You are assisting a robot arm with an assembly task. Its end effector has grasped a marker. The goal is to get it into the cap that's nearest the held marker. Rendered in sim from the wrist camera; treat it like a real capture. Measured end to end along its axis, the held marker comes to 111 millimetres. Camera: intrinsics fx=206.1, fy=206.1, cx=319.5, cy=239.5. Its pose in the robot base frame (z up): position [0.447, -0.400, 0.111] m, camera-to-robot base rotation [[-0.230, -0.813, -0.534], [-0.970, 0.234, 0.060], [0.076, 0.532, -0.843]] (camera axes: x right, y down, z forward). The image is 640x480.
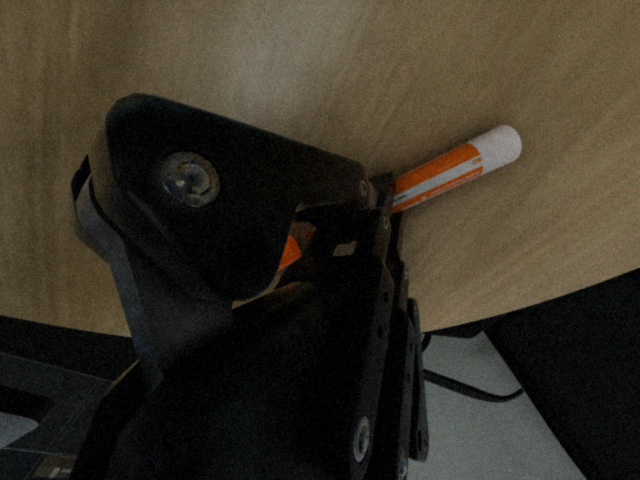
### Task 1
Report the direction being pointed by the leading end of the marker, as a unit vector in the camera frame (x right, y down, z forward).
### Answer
[-0.89, 0.42, 0.19]
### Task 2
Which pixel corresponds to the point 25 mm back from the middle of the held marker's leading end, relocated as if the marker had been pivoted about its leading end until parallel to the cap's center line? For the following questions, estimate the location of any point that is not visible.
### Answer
(345, 219)
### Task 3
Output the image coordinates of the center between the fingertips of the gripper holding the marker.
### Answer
(380, 198)
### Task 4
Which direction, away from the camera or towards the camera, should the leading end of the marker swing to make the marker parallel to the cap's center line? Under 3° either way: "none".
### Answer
none
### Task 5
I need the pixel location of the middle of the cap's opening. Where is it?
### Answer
(294, 246)
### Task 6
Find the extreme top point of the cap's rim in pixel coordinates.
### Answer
(289, 236)
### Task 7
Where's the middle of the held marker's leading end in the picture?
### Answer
(306, 237)
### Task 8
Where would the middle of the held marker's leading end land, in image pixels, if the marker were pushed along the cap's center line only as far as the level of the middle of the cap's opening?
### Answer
(294, 243)
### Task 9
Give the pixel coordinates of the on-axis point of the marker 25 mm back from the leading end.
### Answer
(345, 219)
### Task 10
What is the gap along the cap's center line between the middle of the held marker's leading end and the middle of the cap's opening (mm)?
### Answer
9
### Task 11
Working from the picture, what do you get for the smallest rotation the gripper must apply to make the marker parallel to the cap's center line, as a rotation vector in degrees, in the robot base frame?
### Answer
[0, 0, 0]
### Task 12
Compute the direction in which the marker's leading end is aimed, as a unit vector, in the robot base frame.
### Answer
[-0.24, 0.97, -0.01]
